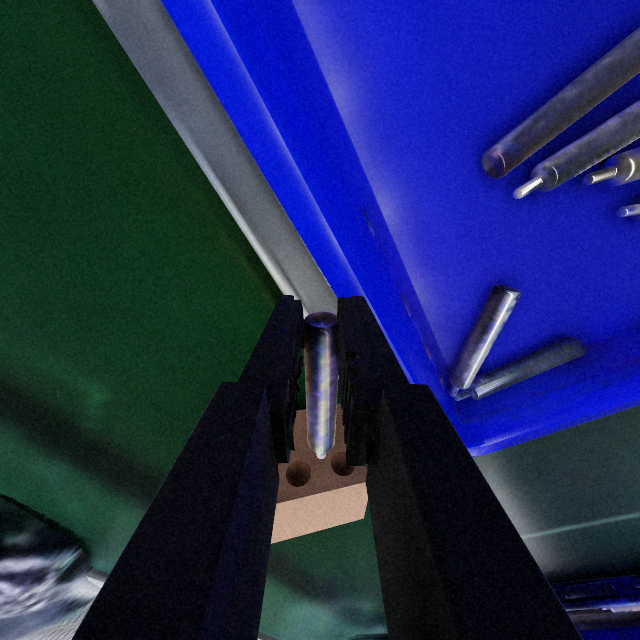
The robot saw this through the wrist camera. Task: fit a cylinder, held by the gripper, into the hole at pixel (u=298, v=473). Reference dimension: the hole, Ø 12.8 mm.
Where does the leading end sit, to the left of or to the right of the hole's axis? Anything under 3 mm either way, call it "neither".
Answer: right
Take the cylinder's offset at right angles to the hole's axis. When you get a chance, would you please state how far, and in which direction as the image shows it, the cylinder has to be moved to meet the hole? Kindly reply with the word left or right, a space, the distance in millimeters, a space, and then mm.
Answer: left 10.4 mm
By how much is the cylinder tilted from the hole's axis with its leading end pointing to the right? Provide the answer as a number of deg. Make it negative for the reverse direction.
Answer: 1.0
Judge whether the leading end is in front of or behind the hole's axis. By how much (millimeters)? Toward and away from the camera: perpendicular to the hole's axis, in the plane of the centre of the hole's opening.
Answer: 9.9 mm in front
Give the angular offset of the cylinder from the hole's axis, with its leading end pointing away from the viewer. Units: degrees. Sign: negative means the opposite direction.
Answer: 0.7
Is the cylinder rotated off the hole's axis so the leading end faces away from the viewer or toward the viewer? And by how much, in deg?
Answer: 0.7° away
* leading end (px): [321, 456]
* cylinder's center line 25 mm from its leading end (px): [321, 415]
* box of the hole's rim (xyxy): [285, 460, 311, 487]
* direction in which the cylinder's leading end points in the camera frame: [0.00, 0.87, 0.49]
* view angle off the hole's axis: 28.8°
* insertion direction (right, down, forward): [-0.02, 0.88, 0.48]
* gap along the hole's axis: 29.8 mm
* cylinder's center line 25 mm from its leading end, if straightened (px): [322, 414]
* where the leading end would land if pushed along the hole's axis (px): [319, 493]
